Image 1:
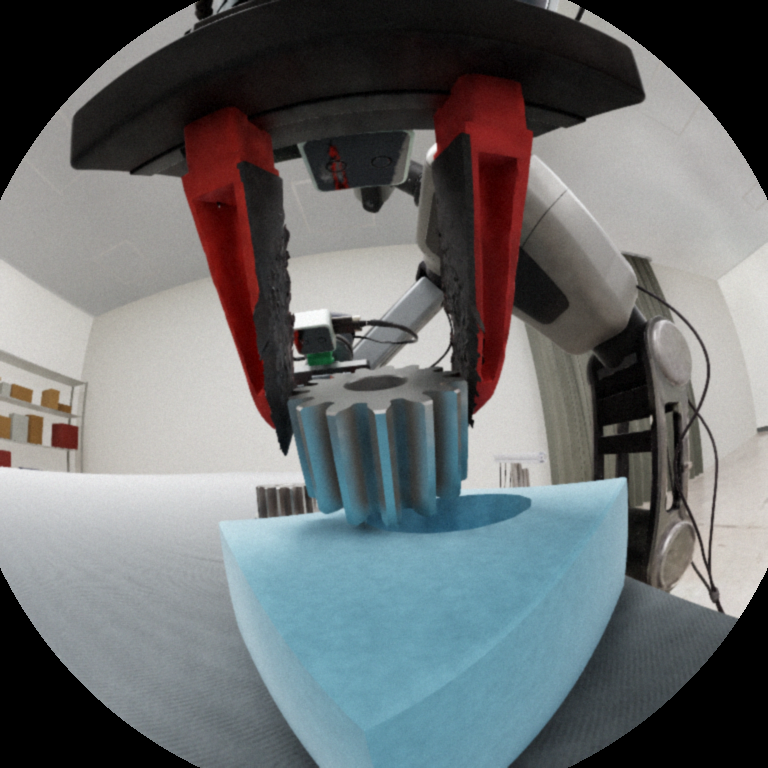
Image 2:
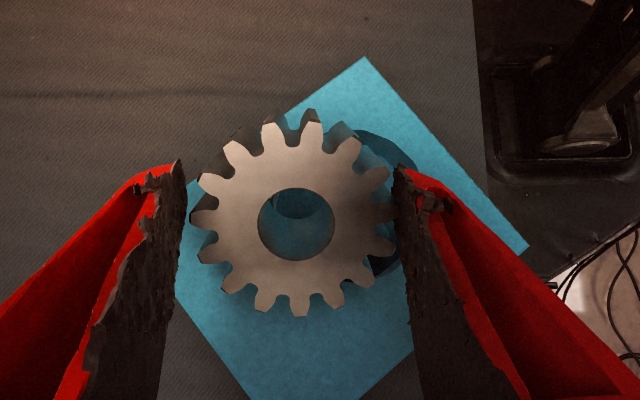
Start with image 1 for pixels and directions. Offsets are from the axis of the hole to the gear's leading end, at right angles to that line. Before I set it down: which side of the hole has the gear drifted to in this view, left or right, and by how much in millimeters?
Left, 15.6 millimeters

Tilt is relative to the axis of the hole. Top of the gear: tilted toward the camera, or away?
Toward
